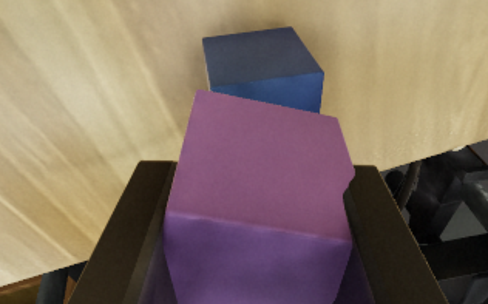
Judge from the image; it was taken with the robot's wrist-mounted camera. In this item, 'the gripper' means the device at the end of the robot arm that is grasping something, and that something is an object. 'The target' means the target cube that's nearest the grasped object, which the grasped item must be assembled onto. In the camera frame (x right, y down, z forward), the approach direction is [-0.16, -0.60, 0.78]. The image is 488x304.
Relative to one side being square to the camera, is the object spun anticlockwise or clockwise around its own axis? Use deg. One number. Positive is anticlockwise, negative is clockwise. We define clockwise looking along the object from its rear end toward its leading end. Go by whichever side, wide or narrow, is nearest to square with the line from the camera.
-14
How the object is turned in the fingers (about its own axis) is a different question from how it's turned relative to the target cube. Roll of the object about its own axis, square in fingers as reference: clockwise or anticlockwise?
clockwise
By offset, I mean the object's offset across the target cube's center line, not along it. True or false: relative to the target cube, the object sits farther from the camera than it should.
False
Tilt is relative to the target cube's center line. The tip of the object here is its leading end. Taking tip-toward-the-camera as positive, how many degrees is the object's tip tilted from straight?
-4 degrees
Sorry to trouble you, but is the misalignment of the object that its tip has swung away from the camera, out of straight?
Yes
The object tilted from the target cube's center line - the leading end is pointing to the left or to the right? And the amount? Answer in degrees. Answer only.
right, 11°
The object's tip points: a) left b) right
b
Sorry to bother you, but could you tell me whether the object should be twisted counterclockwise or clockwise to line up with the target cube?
Counterclockwise
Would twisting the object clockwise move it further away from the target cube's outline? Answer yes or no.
Yes
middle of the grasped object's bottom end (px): (251, 153)
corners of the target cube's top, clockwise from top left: (209, 87), (326, 71), (316, 154), (220, 169)
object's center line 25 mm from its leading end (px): (250, 281)
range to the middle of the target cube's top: 8.2 cm
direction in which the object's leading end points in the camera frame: [0.04, -0.60, 0.80]
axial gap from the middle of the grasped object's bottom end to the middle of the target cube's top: 14.0 mm
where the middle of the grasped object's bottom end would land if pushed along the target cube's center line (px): (239, 110)
